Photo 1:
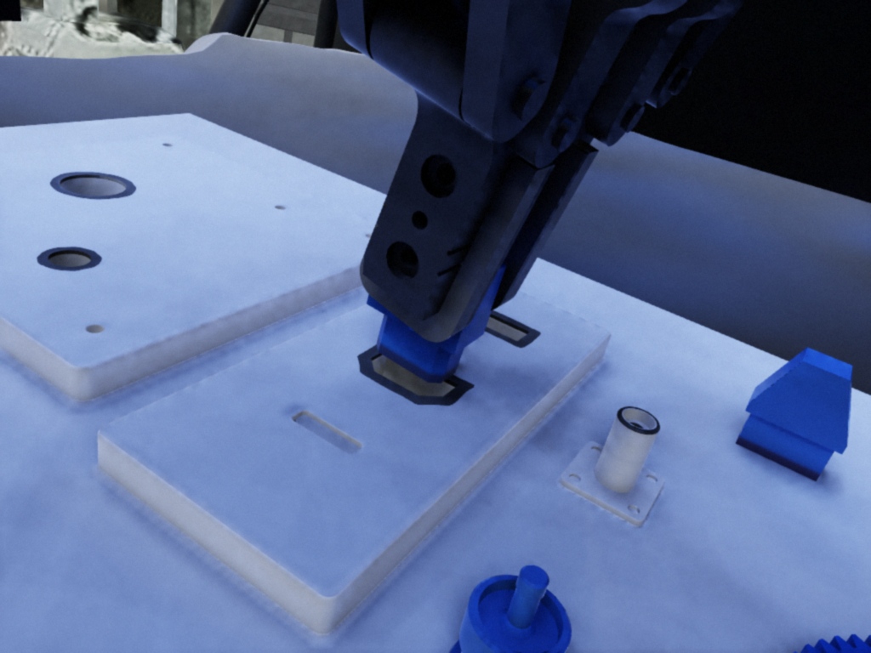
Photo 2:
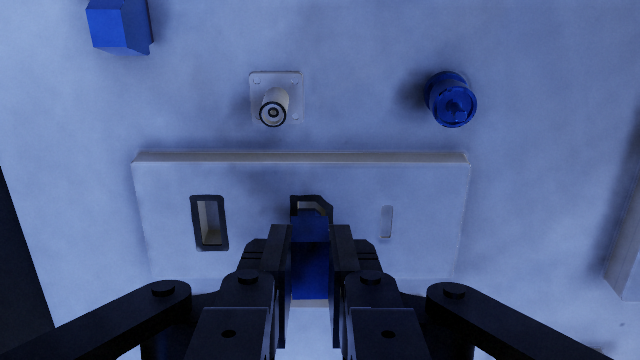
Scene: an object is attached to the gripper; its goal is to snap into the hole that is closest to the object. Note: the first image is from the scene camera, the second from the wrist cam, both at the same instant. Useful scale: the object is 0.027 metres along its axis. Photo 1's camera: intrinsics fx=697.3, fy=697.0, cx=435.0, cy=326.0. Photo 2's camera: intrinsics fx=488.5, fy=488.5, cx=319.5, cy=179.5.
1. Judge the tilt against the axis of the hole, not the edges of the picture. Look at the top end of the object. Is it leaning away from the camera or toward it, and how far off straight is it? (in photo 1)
Toward the camera, 3 degrees

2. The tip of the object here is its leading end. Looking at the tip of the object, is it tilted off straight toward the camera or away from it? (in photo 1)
Away

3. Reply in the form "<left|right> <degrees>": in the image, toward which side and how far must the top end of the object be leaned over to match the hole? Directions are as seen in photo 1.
left 4

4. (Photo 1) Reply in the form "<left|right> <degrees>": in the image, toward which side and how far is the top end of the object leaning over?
right 4
